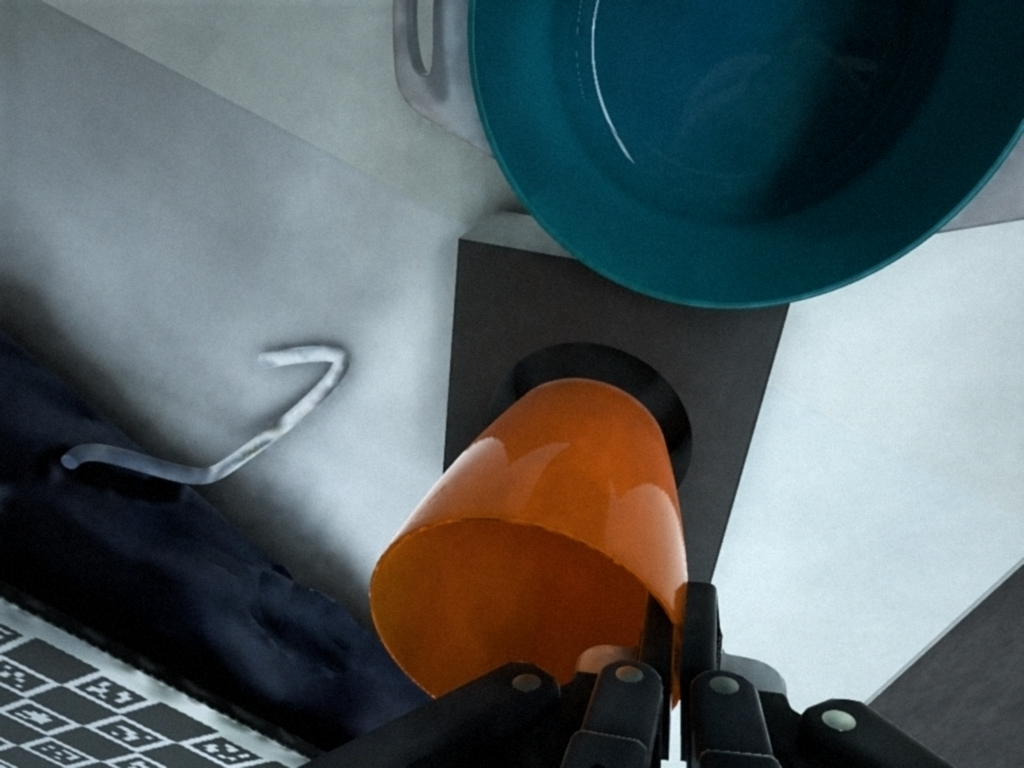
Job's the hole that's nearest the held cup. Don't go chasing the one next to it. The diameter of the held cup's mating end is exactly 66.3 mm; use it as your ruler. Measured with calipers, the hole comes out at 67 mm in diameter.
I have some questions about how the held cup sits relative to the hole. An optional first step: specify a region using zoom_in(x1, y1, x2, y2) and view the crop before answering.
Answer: zoom_in(320, 230, 820, 730)
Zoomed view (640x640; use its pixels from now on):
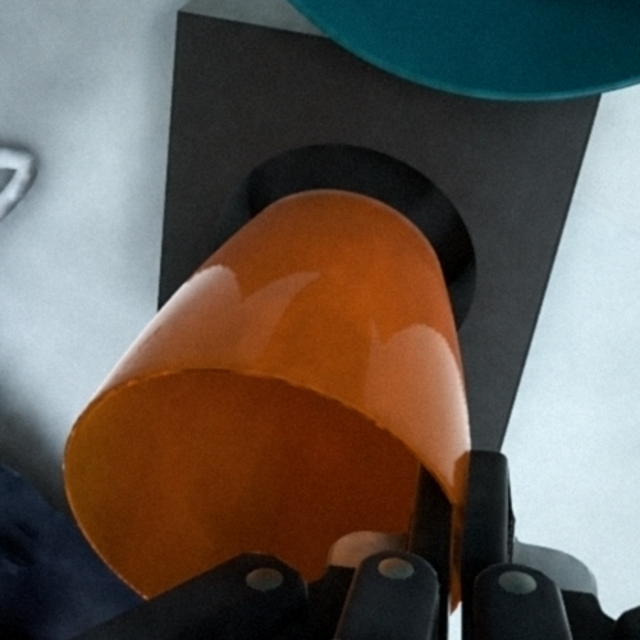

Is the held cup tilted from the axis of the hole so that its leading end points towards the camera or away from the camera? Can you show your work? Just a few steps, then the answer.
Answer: If it were straight, the held cup would be seen about 31° from end-on
It's seen about 38° from end-on
Its tail end leans 38 - 31 = 7° away from the camera, so its leading end points towards the camera
Final answer: Towards

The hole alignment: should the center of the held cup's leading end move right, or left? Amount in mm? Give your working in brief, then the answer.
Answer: Leading end at [339, 275], hole at [340, 267]
Gap along the axis ≈ 4.1 mm
Pushed straight in, it lands at [342, 267]
Its miss has a component of 1.7 px right
Scale that way ≈ 3.98 px/mm
Offset = 1.7 / 3.98 = 0.4 mm
Final answer: Left, 0.4 mm
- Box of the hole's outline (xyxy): [214, 143, 476, 378]
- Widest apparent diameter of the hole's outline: 267 px
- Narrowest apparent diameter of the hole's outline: 228 px
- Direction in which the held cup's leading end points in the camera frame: [0.27, -0.52, 0.81]
